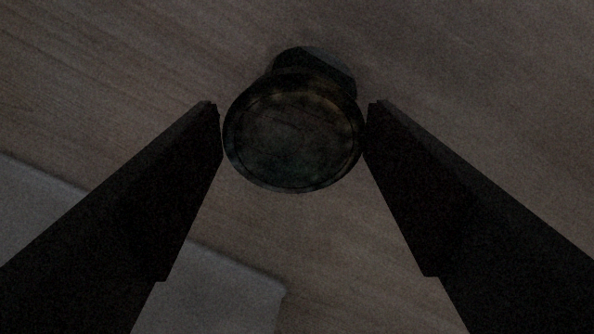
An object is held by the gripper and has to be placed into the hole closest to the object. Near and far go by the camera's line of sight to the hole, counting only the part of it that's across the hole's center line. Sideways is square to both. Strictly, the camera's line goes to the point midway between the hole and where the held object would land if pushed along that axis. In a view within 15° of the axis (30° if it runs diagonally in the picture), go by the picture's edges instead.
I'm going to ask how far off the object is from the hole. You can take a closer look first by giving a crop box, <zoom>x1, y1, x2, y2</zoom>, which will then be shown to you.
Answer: <zoom>200, 0, 430, 230</zoom>
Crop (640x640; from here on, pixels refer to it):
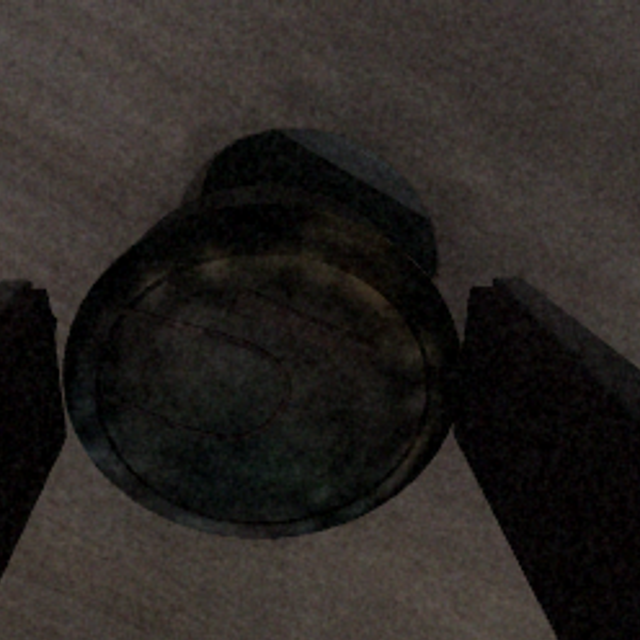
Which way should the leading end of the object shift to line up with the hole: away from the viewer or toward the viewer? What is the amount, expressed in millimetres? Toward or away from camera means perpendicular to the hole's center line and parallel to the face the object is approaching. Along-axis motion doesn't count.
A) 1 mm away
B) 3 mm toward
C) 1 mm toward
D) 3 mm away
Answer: D
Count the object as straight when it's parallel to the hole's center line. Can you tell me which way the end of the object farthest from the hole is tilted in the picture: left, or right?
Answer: Right
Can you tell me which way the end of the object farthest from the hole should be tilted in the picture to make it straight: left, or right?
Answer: Left
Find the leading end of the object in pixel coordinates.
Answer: (264, 337)
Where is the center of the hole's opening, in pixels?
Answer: (300, 270)
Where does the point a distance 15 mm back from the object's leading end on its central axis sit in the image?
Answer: (266, 401)
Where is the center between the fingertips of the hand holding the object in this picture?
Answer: (263, 363)
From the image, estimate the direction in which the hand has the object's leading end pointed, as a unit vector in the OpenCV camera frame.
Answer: [-0.02, -0.64, 0.77]
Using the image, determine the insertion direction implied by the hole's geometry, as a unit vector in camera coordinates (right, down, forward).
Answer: [0.23, -0.61, 0.76]
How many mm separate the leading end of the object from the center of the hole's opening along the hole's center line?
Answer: 27 mm
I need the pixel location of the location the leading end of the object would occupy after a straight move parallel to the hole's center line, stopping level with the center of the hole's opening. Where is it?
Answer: (303, 254)
